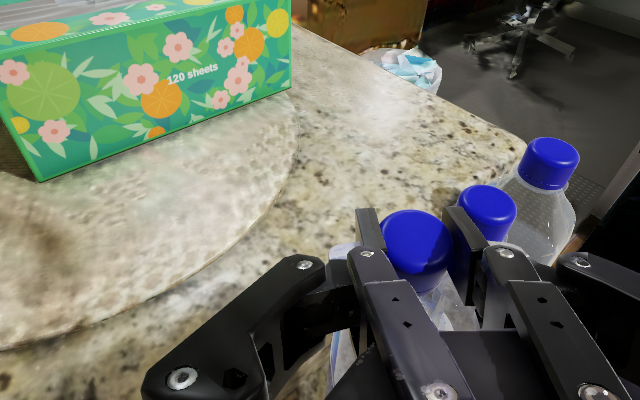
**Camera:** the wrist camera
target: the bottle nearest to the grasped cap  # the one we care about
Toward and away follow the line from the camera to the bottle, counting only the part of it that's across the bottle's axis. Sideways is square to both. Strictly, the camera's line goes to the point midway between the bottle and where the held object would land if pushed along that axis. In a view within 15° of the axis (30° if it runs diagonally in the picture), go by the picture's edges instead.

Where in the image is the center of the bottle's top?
[417, 295]
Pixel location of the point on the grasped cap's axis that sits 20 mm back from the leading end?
[415, 236]
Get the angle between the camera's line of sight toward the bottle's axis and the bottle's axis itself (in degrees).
36 degrees
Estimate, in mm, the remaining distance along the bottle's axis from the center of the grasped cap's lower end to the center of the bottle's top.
11.6 mm
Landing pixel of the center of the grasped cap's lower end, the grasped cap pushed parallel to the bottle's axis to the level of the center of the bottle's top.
[401, 281]
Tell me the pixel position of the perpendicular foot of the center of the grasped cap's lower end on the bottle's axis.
[423, 278]
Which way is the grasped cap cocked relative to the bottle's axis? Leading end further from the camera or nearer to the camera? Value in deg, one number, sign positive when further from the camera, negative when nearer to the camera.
7
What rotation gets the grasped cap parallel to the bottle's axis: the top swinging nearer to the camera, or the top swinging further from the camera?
further
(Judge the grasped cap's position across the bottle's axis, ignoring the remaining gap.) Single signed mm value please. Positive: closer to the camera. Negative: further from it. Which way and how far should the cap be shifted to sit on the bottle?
3.9
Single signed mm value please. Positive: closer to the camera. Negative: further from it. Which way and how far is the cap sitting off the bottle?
-3.9
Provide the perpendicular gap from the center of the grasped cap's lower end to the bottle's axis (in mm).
8.7 mm
